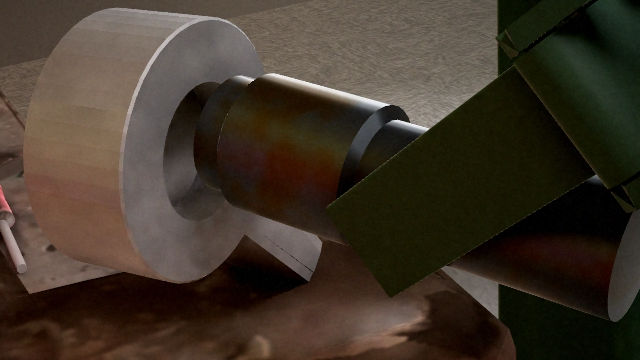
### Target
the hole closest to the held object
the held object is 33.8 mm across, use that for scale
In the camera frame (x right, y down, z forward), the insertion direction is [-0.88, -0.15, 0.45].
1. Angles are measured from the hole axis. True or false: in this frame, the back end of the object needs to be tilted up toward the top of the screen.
True
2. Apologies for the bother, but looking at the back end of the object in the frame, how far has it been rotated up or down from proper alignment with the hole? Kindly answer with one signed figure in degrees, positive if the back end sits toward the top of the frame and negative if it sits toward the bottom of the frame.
-6.9°
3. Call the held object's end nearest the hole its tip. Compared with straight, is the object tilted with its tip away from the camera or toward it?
It's tilted with its tip away from the camera.
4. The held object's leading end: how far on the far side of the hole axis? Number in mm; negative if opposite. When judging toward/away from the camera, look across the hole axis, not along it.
+3
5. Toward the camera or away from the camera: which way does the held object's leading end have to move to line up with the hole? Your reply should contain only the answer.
toward
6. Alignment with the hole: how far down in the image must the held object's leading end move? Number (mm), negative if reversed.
+6
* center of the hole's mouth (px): (204, 151)
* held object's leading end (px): (224, 130)
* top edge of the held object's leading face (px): (238, 77)
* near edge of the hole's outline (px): (164, 146)
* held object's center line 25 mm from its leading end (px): (307, 156)
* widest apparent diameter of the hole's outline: 141 px
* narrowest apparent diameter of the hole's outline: 77 px
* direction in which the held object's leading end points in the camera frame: [-0.83, -0.26, 0.49]
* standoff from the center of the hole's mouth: 3 mm
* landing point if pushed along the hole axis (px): (214, 129)
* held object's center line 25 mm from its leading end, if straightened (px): (312, 144)
